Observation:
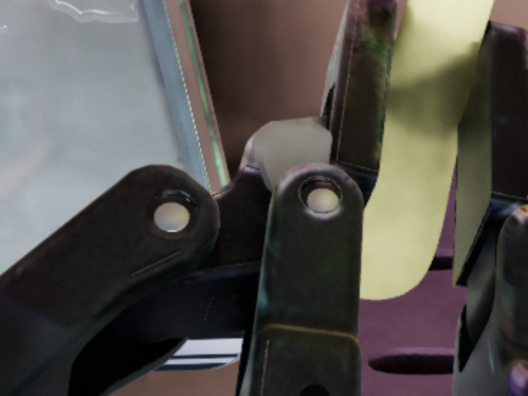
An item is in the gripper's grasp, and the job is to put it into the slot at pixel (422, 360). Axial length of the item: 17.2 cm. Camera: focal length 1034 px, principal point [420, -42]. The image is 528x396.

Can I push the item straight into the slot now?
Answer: Not yet. Swing the item's rear end 11.7° left and 10.4° to the far side, pivoting on its leading end. Move the item 12 mm right. Then slide it straight in.

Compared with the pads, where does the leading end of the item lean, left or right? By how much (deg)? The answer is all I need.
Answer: 1.2° right
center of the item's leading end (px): [362, 294]
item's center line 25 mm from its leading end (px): [384, 224]
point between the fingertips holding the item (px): [432, 57]
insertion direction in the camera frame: [0.00, 0.87, 0.50]
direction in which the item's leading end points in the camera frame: [-0.21, 0.75, 0.63]
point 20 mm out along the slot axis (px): [422, 297]
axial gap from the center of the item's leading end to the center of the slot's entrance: 21 mm
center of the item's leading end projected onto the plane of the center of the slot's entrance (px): [365, 361]
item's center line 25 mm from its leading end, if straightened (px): [358, 205]
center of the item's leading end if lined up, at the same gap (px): [422, 293]
